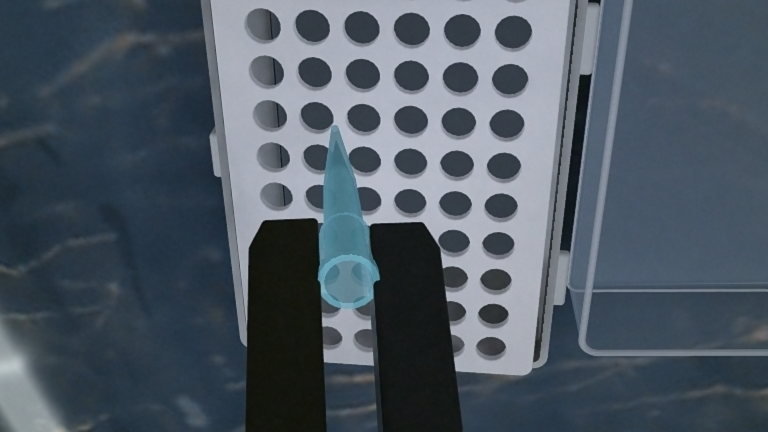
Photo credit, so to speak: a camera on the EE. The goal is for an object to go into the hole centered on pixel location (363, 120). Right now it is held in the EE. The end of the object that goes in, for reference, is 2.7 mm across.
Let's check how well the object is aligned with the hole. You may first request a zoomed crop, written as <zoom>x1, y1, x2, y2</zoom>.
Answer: <zoom>270, 70, 430, 230</zoom>
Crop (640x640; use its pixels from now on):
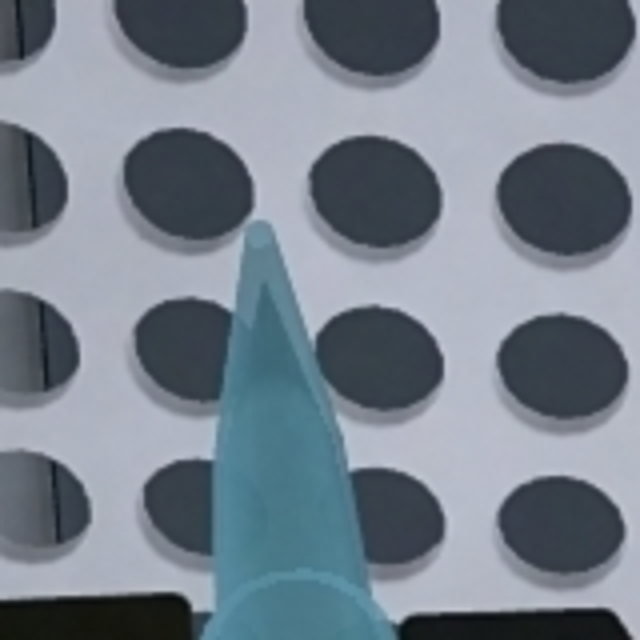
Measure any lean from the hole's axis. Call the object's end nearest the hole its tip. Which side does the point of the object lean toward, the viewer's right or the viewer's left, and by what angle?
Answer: The viewer's left, 8°
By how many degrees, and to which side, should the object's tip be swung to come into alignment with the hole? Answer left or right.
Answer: 8 degrees, right
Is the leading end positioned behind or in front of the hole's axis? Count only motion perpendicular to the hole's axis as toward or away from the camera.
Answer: Behind
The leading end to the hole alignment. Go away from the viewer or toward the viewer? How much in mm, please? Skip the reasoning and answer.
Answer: 2 mm toward
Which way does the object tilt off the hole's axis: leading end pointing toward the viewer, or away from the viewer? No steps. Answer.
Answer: Away
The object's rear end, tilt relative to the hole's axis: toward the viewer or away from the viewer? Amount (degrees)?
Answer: 10 degrees toward
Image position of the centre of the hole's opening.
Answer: (373, 200)
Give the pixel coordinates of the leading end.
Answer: (259, 233)
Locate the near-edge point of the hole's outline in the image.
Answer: (393, 140)
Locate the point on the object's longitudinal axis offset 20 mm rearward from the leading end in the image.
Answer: (271, 365)
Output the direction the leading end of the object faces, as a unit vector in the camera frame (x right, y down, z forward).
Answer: [-0.08, -0.42, 0.90]
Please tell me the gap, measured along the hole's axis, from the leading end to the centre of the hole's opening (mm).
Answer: 4
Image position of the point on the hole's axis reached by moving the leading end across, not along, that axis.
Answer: (364, 230)
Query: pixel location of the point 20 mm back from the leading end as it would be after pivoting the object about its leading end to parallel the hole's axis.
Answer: (197, 407)
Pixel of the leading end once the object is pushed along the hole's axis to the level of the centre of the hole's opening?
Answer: (270, 203)
